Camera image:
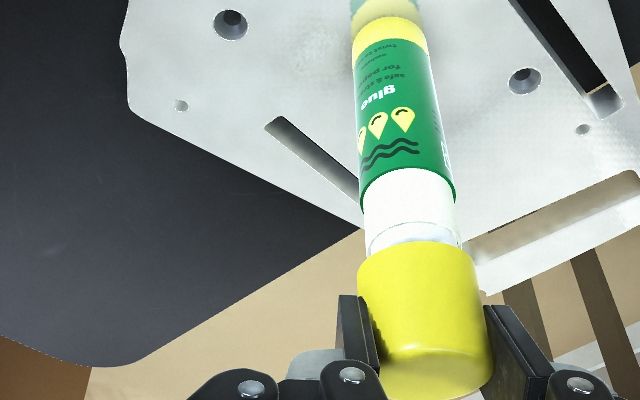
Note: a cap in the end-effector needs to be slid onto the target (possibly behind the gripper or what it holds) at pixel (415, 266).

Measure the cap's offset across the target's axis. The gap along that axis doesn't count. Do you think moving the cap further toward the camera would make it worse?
Yes

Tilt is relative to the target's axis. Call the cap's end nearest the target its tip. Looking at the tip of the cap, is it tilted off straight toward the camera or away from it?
Toward

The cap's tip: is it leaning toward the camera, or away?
toward
